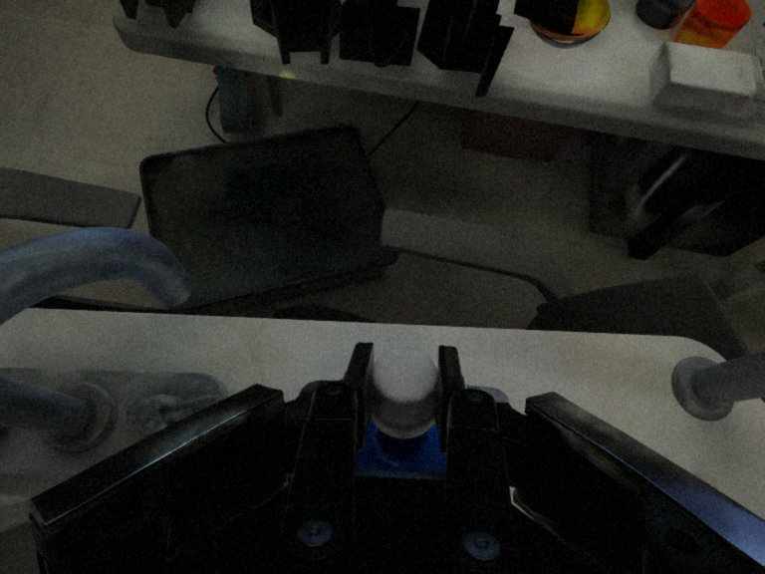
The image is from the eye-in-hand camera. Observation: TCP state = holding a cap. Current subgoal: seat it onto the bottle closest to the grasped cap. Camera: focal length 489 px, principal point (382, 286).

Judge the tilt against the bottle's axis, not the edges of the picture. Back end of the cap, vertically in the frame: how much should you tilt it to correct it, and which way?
20°, down

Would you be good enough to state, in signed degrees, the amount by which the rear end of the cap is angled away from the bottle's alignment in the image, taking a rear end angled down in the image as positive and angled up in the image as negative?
-20°
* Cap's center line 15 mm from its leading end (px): (404, 384)

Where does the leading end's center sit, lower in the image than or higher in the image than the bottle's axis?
Higher

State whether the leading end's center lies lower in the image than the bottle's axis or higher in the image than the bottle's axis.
Higher

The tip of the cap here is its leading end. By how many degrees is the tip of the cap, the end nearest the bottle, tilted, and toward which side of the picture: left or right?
6° to the right
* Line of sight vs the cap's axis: 27 deg

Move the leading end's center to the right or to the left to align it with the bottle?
Right

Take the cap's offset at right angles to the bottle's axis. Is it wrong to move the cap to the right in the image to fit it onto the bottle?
No

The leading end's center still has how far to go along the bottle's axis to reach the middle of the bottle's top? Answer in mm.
Hard to tell from nearly end-on: about 0 to 21 mm. A look from the side would settle it.
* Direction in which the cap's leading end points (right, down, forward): [0.01, 0.65, 0.76]
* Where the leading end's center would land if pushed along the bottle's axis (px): (399, 409)
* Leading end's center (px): (403, 405)
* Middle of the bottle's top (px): (402, 436)
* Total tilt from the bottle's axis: 21 deg
